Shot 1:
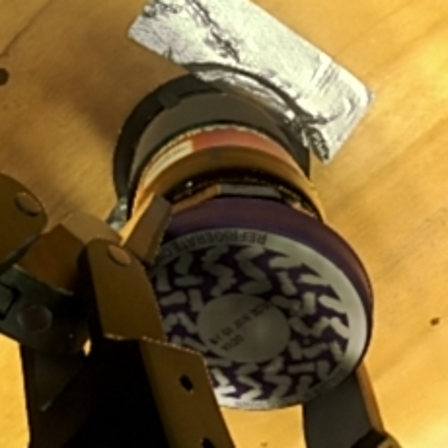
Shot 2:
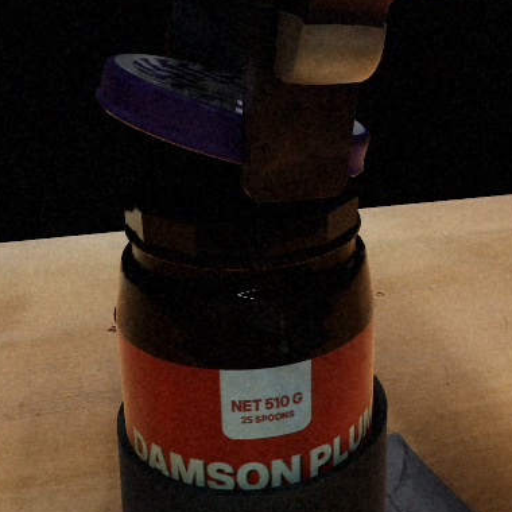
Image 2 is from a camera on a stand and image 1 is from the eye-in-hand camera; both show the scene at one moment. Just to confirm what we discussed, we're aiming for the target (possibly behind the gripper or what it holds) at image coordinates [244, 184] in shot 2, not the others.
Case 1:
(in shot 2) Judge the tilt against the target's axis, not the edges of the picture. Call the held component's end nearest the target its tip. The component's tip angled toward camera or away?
toward
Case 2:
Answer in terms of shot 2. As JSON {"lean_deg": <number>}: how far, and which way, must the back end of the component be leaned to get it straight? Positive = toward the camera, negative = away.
{"lean_deg": 2}
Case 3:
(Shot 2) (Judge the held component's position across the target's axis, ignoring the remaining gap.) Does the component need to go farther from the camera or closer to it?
Farther from the camera, by 1.7 mm.
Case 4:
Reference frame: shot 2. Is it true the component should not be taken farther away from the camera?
No
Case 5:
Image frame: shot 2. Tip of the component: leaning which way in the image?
Left
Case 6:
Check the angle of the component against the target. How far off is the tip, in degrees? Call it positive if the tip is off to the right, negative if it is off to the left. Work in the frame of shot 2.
-16°
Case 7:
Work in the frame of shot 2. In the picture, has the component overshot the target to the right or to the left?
It has overshot to the left.
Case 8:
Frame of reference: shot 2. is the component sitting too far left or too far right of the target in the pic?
too far left
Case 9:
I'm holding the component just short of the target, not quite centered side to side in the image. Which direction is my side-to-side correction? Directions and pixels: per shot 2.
Rightward.
